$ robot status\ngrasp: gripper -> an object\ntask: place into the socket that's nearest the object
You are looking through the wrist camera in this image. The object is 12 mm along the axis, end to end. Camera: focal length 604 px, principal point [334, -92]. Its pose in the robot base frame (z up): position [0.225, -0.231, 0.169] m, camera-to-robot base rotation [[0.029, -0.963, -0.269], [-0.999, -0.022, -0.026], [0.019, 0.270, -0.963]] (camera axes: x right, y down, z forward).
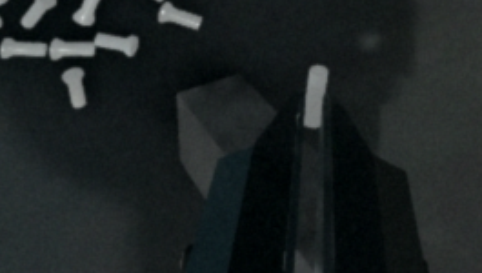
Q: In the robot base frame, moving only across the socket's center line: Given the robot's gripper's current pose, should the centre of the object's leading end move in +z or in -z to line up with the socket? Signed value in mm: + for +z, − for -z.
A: -2
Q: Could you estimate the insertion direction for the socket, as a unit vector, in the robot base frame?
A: [-1.00, 0.00, 0.00]
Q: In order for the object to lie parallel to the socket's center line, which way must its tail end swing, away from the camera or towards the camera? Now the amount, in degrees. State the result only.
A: 3° away
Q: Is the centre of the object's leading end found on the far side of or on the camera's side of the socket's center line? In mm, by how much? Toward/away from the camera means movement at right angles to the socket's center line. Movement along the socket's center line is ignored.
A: 2 mm to the camera's side
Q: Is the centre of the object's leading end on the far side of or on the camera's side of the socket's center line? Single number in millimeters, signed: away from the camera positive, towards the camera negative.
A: -2
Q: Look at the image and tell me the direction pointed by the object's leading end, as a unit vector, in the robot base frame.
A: [-0.99, 0.10, -0.06]
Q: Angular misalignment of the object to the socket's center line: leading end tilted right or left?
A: left
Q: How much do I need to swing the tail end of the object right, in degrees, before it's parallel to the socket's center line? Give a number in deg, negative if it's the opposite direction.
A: -6
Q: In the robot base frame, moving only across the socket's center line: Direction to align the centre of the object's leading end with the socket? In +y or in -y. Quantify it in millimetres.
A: 2 mm -y
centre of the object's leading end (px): [311, 121]
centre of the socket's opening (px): [320, 217]
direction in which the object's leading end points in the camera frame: [-0.13, 0.94, 0.32]
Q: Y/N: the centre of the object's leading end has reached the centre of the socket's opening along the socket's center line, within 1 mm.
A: no
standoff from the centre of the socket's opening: 26 mm
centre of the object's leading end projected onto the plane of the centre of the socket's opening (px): [309, 224]
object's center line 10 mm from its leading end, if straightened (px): [312, 78]
